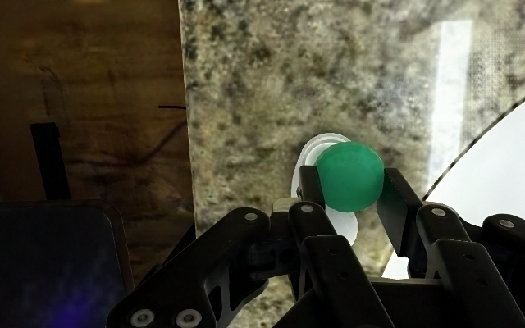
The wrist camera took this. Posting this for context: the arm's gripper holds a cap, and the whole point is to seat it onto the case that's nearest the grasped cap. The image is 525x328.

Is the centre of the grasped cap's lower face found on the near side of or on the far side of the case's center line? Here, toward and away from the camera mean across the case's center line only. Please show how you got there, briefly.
Leading end at (347, 174), case at (329, 167)
Gap along the axis ≈ 10.2 mm
Pushed straight on, it lands at (345, 168)
Its miss has a component of 4.2 px to the far side
Scale that way ≈ 2.02 px/mm
Offset = 4.2 / 2.02 = 2.1 mm
Final answer: Far side
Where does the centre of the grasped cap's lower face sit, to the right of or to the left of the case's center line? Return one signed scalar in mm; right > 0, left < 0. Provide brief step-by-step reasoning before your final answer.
Leading end at (347, 174), case at (329, 167)
Gap along the axis ≈ 10.2 mm
Pushed straight on, it lands at (345, 168)
Its miss has a component of 15.3 px right
Scale that way ≈ 2.14 px/mm
Offset = 15.3 / 2.14 = 7.1 mm
Final answer: 7.1
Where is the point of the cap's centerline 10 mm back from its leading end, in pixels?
(349, 183)
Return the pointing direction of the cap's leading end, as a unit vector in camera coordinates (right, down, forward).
[0.10, -0.36, 0.93]
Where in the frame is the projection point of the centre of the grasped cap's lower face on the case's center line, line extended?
(330, 173)
